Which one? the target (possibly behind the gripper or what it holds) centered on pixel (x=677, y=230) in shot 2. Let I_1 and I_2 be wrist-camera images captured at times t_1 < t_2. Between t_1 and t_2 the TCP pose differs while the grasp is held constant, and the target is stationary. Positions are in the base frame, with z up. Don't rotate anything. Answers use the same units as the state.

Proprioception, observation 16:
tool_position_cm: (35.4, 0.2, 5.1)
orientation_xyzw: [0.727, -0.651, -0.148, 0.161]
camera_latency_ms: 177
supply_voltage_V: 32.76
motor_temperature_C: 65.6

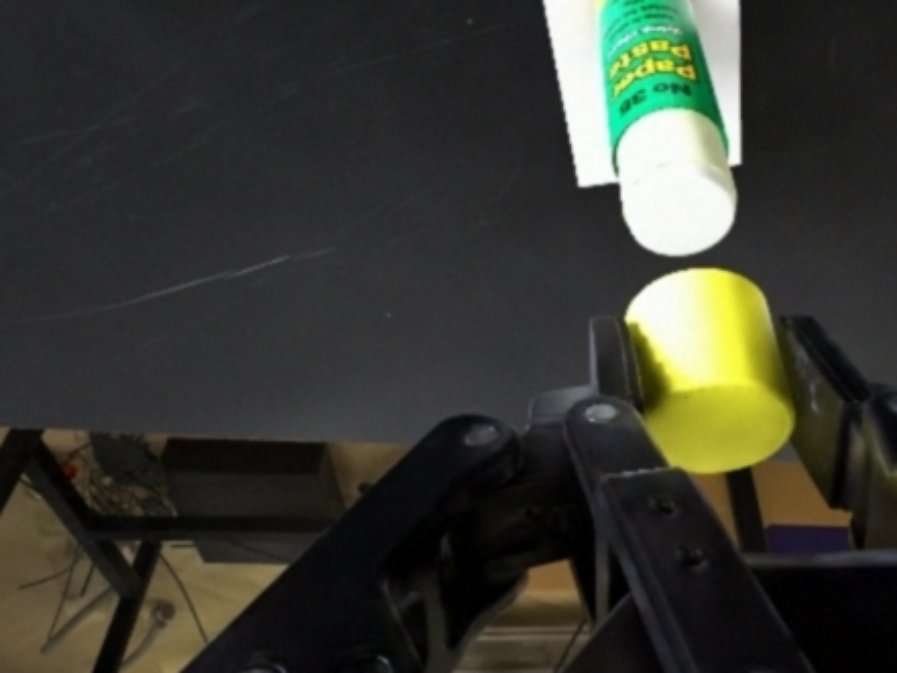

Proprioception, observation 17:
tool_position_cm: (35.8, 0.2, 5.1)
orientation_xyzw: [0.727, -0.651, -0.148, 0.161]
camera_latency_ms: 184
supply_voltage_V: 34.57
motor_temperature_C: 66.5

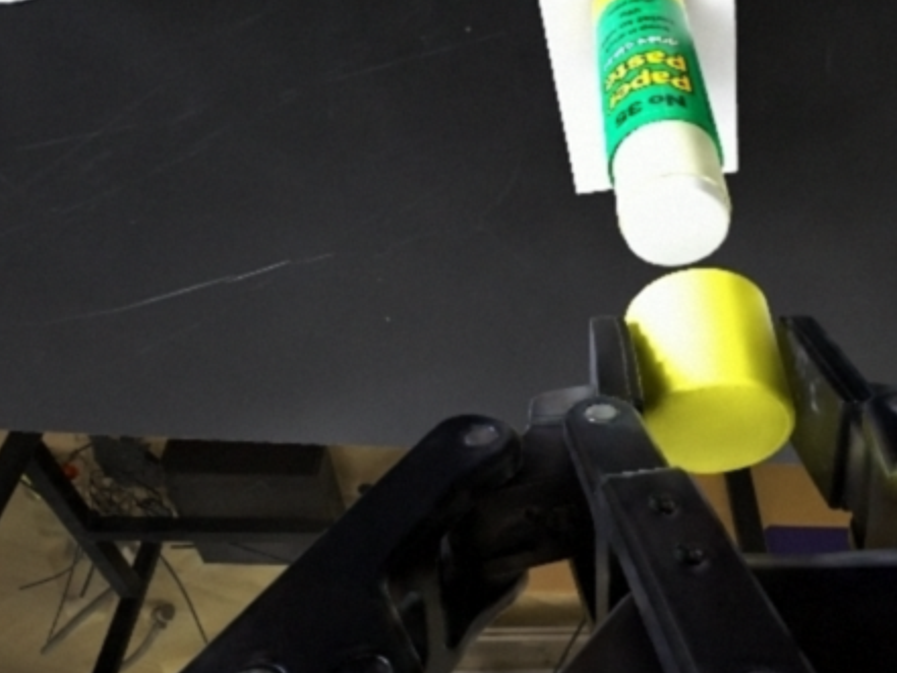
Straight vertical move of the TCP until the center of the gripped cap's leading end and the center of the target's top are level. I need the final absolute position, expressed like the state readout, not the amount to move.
(35.8, 0.2, 2.4)
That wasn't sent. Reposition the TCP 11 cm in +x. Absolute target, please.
(46.8, 0.2, 5.1)
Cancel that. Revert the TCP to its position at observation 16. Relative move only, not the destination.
(-0.4, 0.0, 0.0)
